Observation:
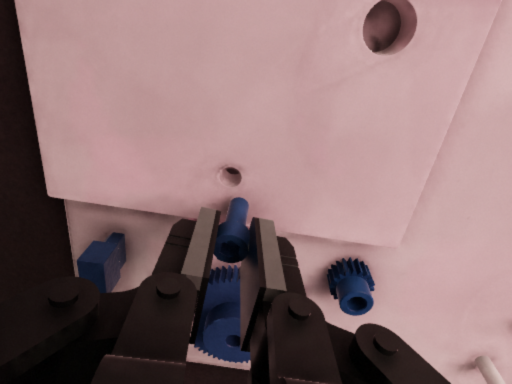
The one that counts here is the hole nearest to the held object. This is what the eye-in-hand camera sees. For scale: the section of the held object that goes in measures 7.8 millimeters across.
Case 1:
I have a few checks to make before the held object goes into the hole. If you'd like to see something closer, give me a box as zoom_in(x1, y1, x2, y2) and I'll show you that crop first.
zoom_in(170, 130, 300, 260)
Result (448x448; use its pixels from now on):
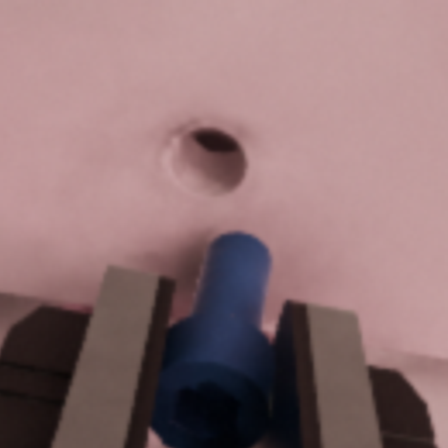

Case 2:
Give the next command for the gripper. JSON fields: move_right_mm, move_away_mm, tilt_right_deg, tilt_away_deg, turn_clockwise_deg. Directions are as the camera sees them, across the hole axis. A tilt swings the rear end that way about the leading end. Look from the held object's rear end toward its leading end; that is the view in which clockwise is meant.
{"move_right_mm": -6.0, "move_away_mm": -9.1, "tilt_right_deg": 0, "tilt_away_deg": -4, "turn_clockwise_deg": 0}

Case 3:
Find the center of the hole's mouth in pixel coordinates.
(208, 163)

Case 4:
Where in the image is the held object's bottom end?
(238, 258)

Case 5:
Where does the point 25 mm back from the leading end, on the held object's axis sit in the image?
(208, 400)

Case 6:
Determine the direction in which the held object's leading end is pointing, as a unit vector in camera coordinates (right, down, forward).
[0.07, -0.51, 0.86]

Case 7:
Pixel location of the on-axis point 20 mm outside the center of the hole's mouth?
(182, 248)

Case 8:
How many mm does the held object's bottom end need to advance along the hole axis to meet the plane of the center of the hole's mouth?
3.3 mm

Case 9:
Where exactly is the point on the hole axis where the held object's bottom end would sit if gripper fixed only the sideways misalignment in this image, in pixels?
(204, 176)

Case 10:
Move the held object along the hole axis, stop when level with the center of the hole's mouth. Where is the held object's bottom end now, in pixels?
(241, 244)

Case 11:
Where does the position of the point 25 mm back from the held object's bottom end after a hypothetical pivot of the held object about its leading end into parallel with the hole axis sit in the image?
(211, 386)
